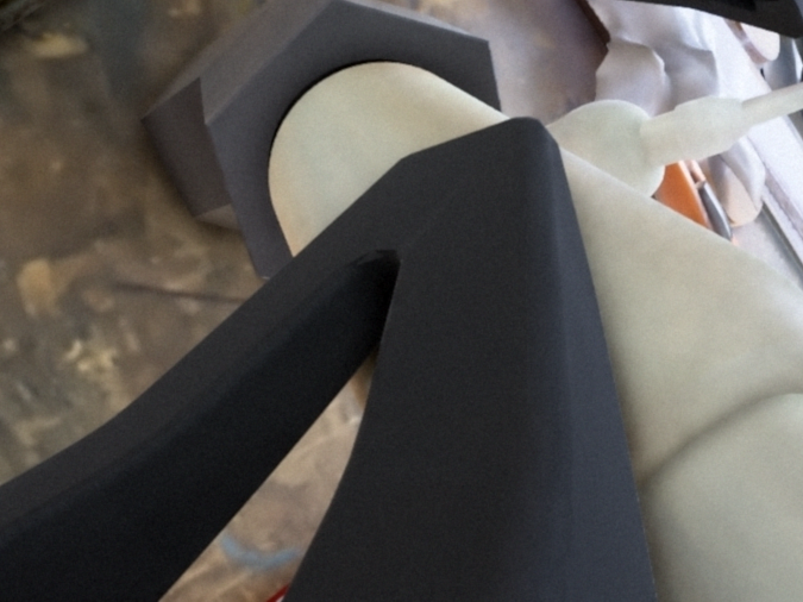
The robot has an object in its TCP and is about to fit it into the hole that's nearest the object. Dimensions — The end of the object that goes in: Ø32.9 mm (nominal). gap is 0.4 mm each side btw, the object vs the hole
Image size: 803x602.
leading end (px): (375, 167)
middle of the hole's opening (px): (372, 161)
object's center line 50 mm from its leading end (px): (529, 337)
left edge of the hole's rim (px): (268, 173)
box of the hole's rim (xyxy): [268, 58, 469, 256]
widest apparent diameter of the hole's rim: 208 px
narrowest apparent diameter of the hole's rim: 190 px
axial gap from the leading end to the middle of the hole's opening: 7 mm
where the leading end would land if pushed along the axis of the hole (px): (363, 152)
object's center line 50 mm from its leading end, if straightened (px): (523, 345)

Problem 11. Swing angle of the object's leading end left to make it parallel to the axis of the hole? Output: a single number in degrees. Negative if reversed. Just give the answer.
-1

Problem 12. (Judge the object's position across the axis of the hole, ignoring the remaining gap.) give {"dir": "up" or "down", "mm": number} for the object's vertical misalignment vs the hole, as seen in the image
{"dir": "up", "mm": 2}

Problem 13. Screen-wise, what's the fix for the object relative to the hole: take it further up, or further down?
Take it further down on the screen.

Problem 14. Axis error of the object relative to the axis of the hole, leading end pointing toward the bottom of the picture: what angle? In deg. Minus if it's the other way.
1

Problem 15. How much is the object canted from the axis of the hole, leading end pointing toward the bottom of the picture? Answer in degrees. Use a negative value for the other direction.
1
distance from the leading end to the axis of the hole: 2 mm
